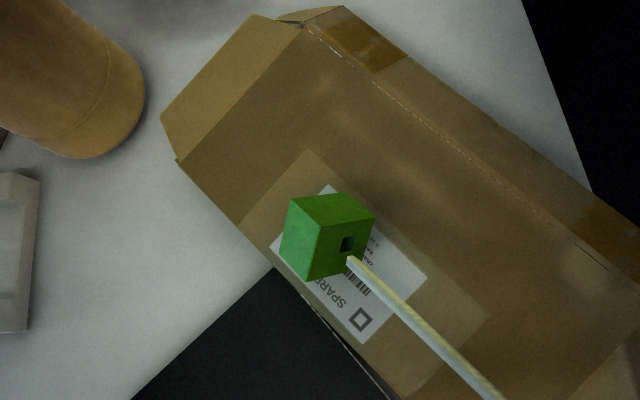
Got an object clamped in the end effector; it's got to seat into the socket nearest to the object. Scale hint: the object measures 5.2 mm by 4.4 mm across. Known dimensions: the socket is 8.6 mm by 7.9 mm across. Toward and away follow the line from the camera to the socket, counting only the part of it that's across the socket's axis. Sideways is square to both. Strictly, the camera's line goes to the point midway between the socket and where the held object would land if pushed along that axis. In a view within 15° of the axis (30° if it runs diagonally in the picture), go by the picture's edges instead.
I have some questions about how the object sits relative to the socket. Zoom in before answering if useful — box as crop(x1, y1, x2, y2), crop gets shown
crop(280, 220, 380, 320)
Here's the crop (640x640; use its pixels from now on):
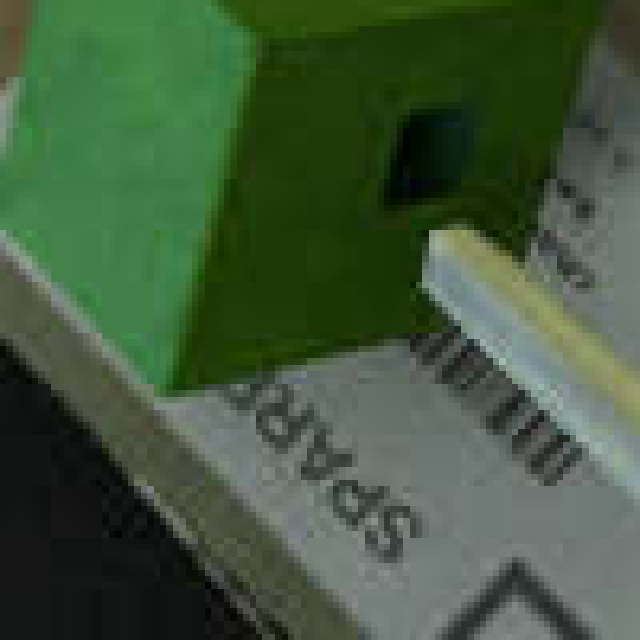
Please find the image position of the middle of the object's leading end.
[443, 255]
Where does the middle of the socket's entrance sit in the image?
[432, 154]
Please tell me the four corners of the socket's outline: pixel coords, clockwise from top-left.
[405, 113], [488, 96], [459, 193], [376, 212]
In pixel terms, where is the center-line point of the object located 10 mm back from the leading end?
[524, 332]
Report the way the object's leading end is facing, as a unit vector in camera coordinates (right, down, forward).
[-0.50, -0.43, 0.75]
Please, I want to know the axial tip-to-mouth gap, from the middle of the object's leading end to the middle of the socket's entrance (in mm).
8.1
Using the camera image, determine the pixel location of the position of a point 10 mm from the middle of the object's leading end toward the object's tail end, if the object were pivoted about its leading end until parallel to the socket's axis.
[532, 338]
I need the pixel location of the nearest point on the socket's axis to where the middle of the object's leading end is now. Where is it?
[501, 217]
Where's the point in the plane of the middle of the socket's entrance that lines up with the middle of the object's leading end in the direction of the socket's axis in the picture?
[375, 190]
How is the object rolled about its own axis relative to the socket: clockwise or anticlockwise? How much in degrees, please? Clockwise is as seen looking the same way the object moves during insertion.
Hard to tell from this view: probably between 6 deg clockwise and 30 deg anticlockwise. A closer look or another angle would help.
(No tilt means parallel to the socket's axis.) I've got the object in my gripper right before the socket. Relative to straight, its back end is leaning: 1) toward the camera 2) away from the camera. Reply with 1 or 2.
1
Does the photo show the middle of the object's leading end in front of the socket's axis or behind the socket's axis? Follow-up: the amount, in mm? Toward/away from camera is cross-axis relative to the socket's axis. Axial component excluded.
2.1 mm in front
